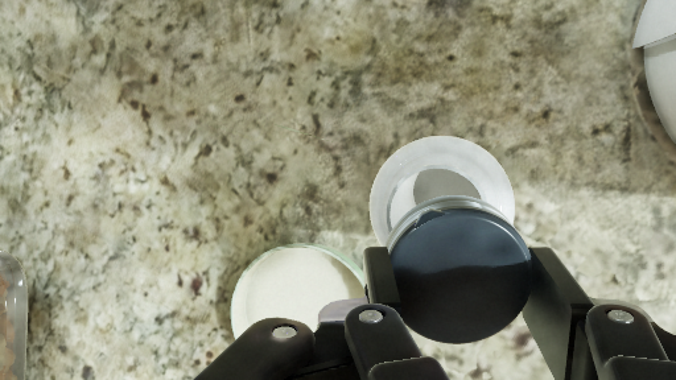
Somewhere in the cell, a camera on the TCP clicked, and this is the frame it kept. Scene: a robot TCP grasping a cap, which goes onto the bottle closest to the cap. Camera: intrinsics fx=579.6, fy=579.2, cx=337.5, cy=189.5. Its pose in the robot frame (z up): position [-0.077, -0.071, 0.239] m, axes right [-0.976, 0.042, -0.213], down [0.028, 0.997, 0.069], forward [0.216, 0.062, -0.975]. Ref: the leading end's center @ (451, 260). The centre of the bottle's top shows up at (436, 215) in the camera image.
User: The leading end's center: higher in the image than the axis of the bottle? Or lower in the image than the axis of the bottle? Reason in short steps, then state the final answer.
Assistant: Leading end at (451, 260), bottle at (436, 215)
Gap along the axis ≈ 10.5 mm
Pushed straight on, it lands at (452, 254)
Its miss has a component of 38.3 px toward the bottom of the picture
Scale that way ≈ 3.2 px/mm
Offset = 38.3 / 3.2 = 12.0 mm
Final answer: Lower

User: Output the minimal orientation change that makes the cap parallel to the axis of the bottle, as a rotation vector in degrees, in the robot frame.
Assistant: [12, 10, 0]

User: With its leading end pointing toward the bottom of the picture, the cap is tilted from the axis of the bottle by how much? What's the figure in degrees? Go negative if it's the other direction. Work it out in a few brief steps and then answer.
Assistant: Leading end at (451, 260)
10 mm back along its center line: (457, 274)
If it were straight, that would be at (450, 267)
The difference has a component of 7.2 px toward the bottom of the picture
At about 3.58 px/mm, that's 7.2 / 3.58 = 2.0 mm
Its back end leans asin(2.0 / 10) = 12° that way, so its leading end points toward the top of the picture
Final answer: -12

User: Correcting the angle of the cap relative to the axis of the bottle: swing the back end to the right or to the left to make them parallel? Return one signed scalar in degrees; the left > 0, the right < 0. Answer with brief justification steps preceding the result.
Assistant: Leading end at (451, 260)
10 mm back along its center line: (457, 274)
If it were straight, that would be at (450, 267)
The difference has a component of 6.6 px to the right
At about 3.7 px/mm, that's 6.6 / 3.7 = 1.8 mm
Its back end leans asin(1.8 / 10) = 10° that way, so its leading end points to the left
Final answer: 10

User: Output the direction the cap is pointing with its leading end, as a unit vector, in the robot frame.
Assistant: [0.17, -0.21, -0.96]

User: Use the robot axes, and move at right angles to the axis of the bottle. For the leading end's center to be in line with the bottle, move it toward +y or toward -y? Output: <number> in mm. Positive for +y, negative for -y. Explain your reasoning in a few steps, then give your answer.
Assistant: Move to the right ≈ -4.9 mm, along [-1.00, 0.04, 0.00]
Move toward the bottom of the picture ≈ -12.0 mm, along [0.04, 1.00, 0.00]
y: -4.9 × 0.04 + -12.0 × 1.0 = -12.2 mm
Final answer: -12.2

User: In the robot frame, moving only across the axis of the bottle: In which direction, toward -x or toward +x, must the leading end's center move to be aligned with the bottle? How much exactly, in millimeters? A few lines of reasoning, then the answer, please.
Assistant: Move to the right ≈ -4.9 mm, along [-1.00, 0.04, 0.00]
Move toward the bottom of the picture ≈ -12.0 mm, along [0.04, 1.00, 0.00]
x: -4.9 × -1.0 + -12.0 × 0.04 = 4.4 mm
Final answer: +x, 4.4 mm

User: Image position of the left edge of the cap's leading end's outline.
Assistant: (382, 262)

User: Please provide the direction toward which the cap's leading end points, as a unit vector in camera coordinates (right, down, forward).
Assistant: [0.03, -0.27, 0.96]

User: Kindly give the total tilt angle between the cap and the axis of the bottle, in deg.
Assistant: 16°
